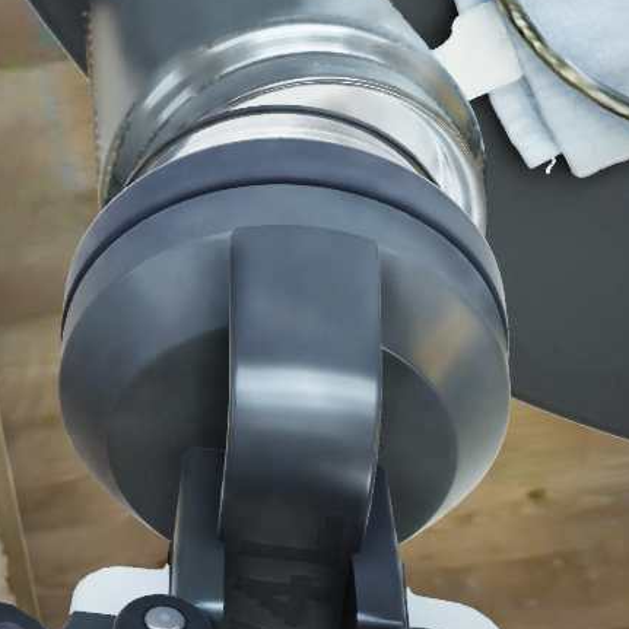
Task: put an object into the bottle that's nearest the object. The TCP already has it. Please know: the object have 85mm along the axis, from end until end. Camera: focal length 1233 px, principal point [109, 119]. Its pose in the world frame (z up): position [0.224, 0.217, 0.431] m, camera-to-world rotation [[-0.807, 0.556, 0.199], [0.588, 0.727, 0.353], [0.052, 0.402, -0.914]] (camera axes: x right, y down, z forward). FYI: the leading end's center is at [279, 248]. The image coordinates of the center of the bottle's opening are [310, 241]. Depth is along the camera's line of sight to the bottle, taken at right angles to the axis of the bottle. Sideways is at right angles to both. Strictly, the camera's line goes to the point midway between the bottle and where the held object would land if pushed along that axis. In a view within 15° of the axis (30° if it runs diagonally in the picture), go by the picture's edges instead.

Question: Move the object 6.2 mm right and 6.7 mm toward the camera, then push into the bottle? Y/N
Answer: No. That move goes the wrong way. Swing the object's tail end 12° right and 3° toward the camera, pivoting on its leading end. Shift the object 6.2 mm right and 6.7 mm away from the camera. Then slide it straight in.
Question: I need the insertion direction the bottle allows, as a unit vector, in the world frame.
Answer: [0.00, 0.00, -1.00]
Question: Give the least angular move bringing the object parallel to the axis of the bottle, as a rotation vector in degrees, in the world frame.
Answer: [0, -12, 0]
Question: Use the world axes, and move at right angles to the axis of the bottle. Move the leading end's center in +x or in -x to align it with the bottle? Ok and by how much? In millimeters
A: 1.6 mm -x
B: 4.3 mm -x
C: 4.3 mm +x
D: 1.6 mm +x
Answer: B
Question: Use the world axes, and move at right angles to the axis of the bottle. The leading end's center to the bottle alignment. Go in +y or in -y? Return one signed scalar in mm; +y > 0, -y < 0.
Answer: 8.1
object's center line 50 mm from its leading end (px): [279, 429]
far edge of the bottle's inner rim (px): [358, 370]
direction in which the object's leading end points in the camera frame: [0.12, -0.51, 0.85]
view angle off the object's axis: 36°
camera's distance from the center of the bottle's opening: 26.0 cm
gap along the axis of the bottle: 9.3 mm
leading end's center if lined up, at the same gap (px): [319, 264]
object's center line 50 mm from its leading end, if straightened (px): [334, 402]
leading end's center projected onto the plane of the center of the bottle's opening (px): [271, 225]
